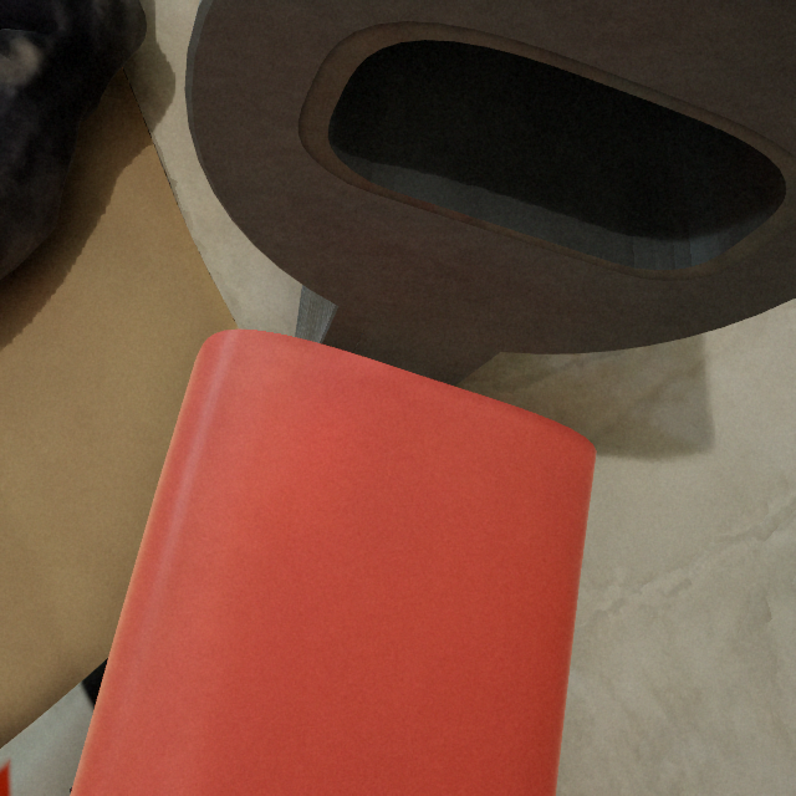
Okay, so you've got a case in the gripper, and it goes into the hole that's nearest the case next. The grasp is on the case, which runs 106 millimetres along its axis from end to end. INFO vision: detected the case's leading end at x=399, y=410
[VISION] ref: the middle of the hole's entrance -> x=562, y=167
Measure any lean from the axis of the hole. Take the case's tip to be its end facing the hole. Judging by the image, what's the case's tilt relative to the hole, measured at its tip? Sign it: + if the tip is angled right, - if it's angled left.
6°

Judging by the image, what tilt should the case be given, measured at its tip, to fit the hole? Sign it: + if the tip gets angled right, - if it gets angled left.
-6°

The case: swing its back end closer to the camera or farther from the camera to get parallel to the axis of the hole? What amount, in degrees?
Farther, 1 degree

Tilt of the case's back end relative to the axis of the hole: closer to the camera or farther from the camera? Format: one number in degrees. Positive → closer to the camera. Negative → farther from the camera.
1

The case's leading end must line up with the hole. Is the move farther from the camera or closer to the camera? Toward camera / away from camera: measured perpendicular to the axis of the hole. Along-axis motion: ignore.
Closer

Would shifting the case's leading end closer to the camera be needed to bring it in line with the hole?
Yes

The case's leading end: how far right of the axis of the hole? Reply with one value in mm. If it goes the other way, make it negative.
-14.9

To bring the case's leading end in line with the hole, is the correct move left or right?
Right

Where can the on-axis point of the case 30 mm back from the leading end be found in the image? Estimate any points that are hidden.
x=340, y=710

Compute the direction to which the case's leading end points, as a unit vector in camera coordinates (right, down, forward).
[0.17, -0.87, 0.46]

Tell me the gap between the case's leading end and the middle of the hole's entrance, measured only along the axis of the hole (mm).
16.3 mm

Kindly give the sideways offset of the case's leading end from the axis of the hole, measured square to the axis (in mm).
23.7 mm
